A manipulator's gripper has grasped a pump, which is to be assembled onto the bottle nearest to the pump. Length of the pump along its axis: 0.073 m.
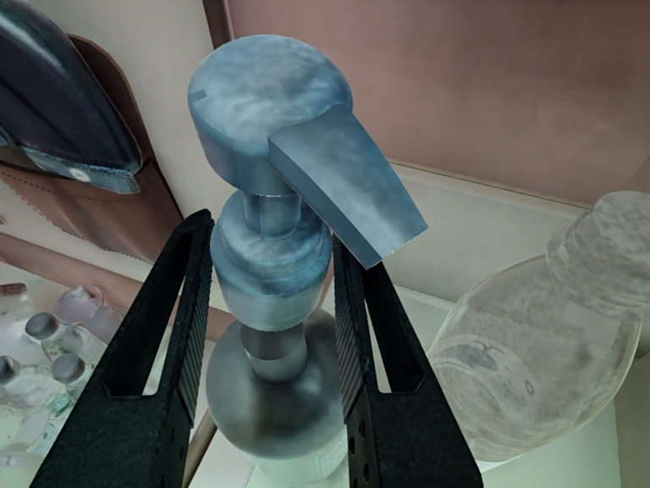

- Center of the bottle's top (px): [272, 329]
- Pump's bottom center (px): [272, 283]
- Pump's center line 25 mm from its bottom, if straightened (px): [260, 231]
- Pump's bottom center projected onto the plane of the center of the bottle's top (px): [284, 333]

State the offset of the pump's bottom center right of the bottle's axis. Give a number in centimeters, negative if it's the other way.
+0.40

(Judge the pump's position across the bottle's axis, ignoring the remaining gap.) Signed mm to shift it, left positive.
4.0 mm

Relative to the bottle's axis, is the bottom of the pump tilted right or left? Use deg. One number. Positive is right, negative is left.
-5

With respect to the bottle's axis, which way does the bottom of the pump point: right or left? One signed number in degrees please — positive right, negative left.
-5

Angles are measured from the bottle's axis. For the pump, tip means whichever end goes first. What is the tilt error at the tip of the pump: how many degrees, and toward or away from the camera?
9° away from the camera

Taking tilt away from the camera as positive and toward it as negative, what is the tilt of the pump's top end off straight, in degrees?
-9°

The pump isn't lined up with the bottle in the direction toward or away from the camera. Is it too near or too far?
Too near
